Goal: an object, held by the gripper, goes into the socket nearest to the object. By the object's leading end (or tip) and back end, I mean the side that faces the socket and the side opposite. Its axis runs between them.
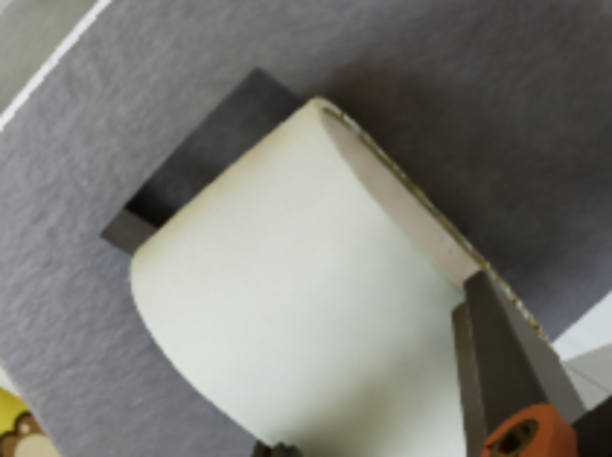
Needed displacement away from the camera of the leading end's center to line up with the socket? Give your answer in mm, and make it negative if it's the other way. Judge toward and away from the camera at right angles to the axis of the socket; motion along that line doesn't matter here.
-3.4
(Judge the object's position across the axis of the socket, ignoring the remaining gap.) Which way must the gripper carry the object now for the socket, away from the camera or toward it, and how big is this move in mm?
Toward the camera, 3.4 mm.
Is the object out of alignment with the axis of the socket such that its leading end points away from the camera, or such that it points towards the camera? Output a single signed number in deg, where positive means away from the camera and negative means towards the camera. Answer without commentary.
10
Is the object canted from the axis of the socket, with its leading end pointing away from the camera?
yes
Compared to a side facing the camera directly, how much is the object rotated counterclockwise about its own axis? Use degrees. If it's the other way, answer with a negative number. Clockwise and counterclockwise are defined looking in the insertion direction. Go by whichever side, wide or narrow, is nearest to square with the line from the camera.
26
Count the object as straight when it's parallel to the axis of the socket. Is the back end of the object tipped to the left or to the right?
left
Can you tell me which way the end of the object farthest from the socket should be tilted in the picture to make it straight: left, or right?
Right
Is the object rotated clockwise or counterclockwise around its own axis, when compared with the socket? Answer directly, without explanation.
clockwise
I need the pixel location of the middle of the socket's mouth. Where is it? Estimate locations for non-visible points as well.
[320, 250]
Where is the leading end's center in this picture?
[349, 271]
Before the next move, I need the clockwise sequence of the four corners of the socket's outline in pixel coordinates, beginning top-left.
[257, 62], [512, 266], [369, 394], [96, 235]
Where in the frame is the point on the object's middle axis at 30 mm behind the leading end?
[376, 361]
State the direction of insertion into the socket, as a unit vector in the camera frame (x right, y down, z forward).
[-0.33, -0.66, 0.68]
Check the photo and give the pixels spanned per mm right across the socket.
5.1
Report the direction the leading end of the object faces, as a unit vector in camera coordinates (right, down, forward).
[-0.20, -0.58, 0.79]
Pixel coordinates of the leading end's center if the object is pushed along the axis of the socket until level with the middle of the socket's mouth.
[341, 255]
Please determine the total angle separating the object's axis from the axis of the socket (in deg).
11°
